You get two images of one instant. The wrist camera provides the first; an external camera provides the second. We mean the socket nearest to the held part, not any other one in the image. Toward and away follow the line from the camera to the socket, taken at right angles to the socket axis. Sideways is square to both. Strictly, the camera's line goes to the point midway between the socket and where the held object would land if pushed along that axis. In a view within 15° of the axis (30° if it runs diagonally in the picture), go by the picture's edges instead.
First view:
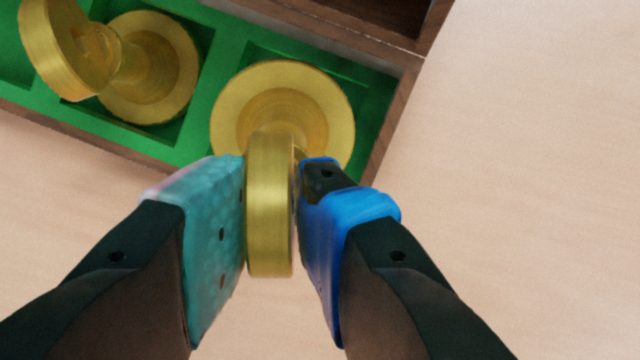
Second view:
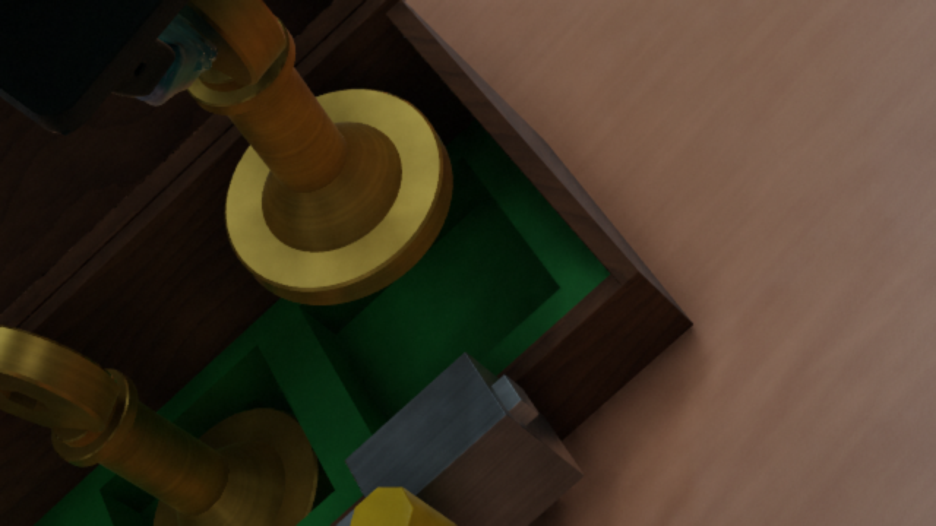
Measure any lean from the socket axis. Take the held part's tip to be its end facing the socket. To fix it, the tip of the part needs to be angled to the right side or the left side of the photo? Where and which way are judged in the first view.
It needs to be angled to the right side.

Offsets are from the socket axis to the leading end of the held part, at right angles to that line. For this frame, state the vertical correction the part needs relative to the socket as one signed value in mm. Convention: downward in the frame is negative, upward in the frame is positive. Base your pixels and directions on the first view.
+2 mm

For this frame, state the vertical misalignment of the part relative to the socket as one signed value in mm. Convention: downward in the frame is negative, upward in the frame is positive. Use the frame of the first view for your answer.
-2 mm

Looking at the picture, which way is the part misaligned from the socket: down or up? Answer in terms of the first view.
Down

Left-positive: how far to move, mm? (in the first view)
4 mm

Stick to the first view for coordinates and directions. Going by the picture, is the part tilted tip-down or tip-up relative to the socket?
tip-up
